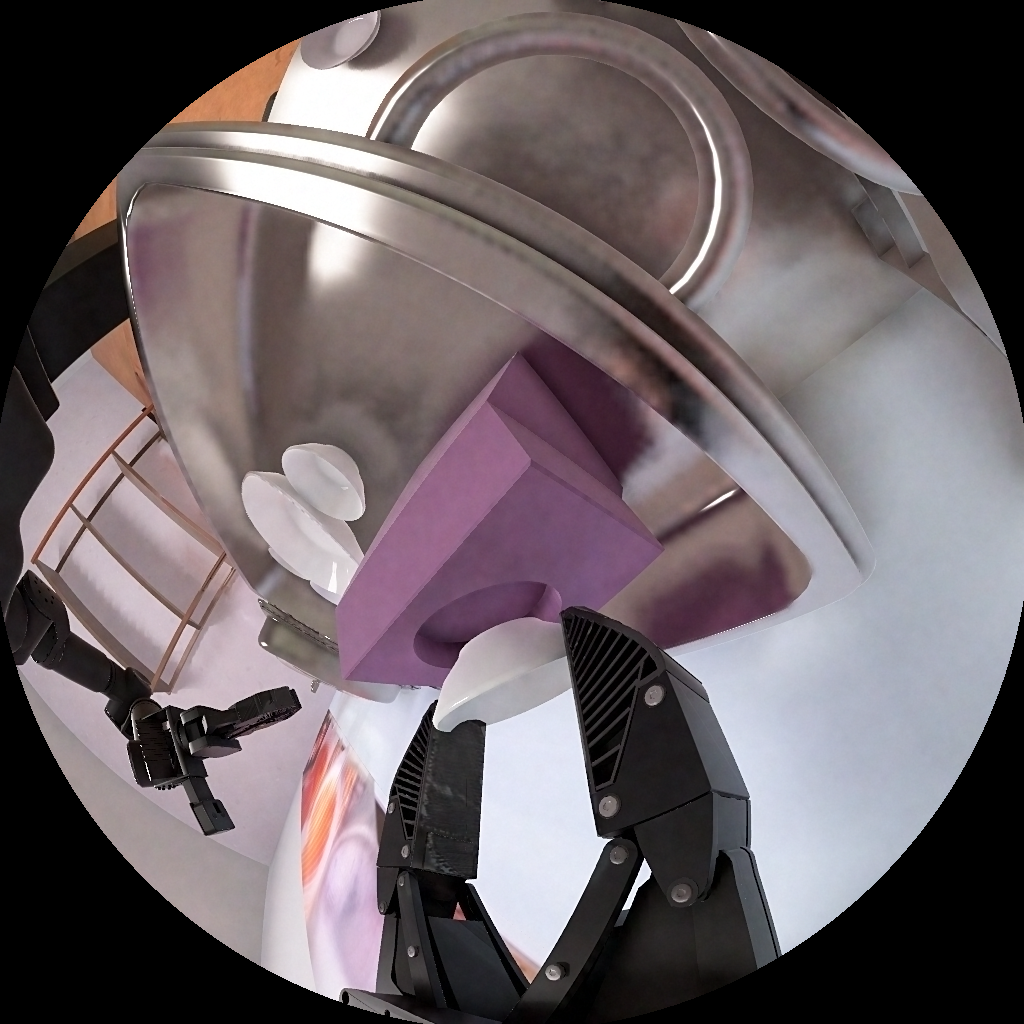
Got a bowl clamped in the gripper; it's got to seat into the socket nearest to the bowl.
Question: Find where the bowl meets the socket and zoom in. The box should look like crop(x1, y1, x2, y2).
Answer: crop(330, 460, 640, 770)
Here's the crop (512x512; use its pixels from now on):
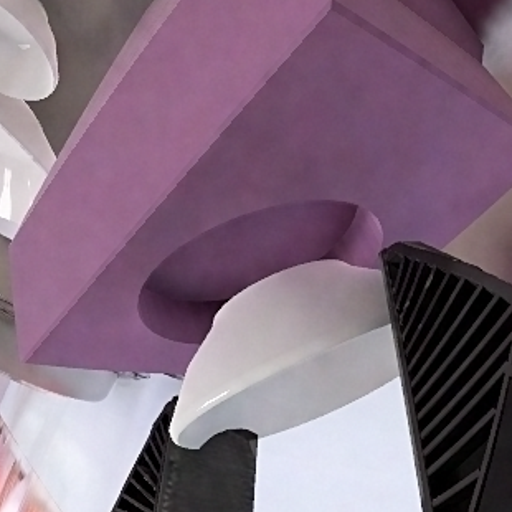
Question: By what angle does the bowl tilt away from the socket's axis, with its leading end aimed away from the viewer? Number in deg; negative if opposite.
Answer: -5
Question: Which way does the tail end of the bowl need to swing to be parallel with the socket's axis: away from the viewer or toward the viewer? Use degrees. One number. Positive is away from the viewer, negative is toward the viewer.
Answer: -5
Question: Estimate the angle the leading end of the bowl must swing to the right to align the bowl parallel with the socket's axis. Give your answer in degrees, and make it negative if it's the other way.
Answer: 2
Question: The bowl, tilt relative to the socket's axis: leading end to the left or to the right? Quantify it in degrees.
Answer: 2° left
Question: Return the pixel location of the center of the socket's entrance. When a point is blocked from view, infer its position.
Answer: (265, 283)
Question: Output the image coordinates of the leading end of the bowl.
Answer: (283, 301)
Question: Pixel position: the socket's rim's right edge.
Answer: (383, 235)
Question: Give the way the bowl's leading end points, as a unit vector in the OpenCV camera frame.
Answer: [-0.40, -0.68, 0.61]
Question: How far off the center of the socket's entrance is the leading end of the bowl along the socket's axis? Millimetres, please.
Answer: 6.7 mm
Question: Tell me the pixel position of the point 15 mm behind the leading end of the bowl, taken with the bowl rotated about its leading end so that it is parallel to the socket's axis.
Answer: (306, 355)
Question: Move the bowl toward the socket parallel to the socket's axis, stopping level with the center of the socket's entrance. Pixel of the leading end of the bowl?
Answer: (274, 278)
